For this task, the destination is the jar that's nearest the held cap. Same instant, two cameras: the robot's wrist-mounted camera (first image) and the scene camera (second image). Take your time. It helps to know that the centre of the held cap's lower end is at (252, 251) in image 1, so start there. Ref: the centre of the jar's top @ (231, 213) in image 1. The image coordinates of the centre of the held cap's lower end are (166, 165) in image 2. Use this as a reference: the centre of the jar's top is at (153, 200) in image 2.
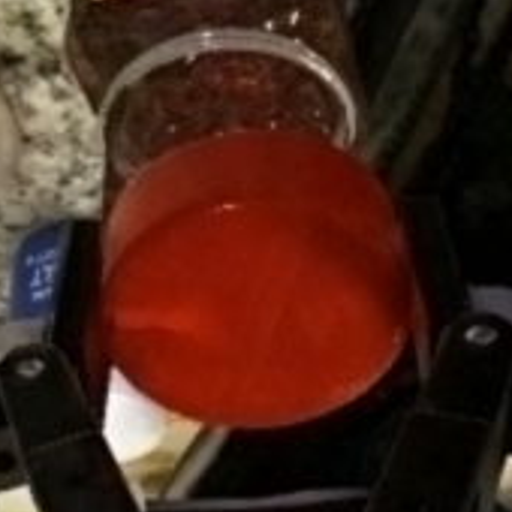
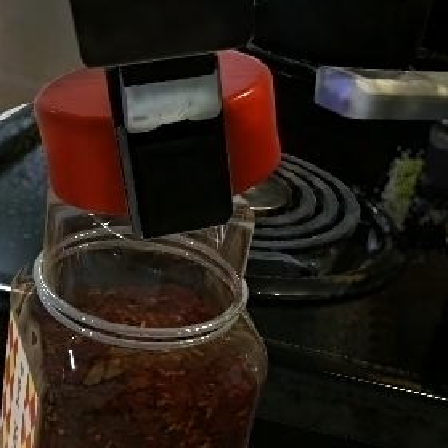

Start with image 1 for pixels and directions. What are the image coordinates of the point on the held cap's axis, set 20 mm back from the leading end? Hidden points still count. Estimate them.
(256, 319)
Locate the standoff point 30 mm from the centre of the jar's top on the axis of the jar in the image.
(240, 343)
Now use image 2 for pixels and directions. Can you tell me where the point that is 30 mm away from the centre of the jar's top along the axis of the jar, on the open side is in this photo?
(171, 82)
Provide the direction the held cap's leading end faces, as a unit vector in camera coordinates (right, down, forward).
[0.09, 0.89, 0.44]
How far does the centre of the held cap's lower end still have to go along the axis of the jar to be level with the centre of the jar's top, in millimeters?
8.2 mm
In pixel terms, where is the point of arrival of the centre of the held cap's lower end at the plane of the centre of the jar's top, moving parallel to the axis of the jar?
(161, 196)
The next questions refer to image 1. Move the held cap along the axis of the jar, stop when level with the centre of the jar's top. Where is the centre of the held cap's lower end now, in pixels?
(249, 218)
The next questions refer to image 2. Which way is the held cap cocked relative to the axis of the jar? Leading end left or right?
right
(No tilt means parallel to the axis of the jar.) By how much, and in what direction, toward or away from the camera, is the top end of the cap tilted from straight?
3° toward the camera
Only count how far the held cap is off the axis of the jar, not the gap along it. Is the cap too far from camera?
Yes
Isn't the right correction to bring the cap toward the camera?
Yes
